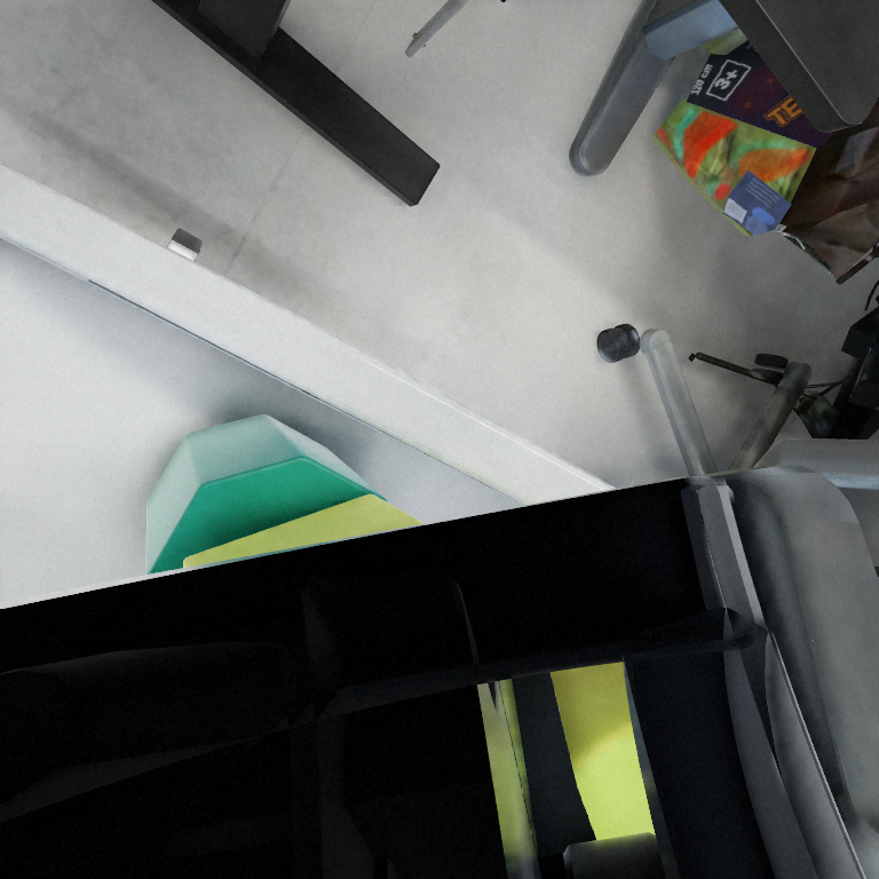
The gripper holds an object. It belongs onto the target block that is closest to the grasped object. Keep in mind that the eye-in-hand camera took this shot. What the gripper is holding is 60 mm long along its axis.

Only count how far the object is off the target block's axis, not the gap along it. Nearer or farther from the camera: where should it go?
nearer
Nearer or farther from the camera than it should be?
farther
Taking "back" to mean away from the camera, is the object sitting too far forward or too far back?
too far back
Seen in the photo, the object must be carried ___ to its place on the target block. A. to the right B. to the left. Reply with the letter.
B
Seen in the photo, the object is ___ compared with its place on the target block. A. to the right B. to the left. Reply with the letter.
A
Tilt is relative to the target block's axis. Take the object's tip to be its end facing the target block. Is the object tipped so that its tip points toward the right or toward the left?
Its tip points toward the left.
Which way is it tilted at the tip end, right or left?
left
